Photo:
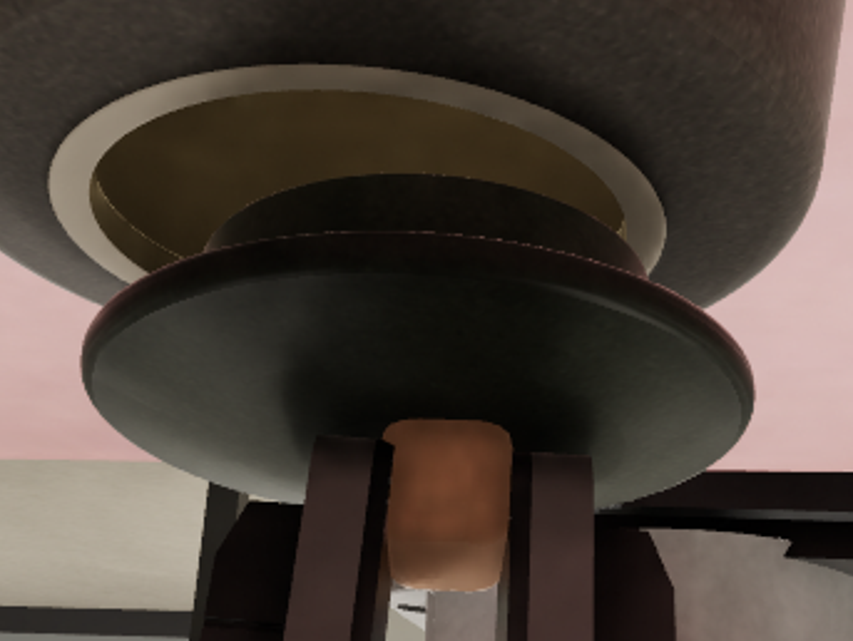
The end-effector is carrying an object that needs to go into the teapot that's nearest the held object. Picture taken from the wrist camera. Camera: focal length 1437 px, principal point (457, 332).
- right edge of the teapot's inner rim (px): (623, 256)
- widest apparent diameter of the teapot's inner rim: 537 px
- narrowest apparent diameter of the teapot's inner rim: 239 px
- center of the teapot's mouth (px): (359, 235)
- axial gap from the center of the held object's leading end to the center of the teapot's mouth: 5 mm
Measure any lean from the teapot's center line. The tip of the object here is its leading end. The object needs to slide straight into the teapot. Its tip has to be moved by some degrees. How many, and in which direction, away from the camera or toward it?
3 degrees, toward the camera.
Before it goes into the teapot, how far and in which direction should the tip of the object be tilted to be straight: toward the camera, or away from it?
3° toward the camera
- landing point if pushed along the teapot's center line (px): (428, 241)
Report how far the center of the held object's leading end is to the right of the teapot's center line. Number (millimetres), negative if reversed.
7
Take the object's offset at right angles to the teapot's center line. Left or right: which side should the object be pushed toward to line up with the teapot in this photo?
left
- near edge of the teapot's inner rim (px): (363, 92)
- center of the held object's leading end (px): (425, 288)
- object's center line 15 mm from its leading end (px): (416, 436)
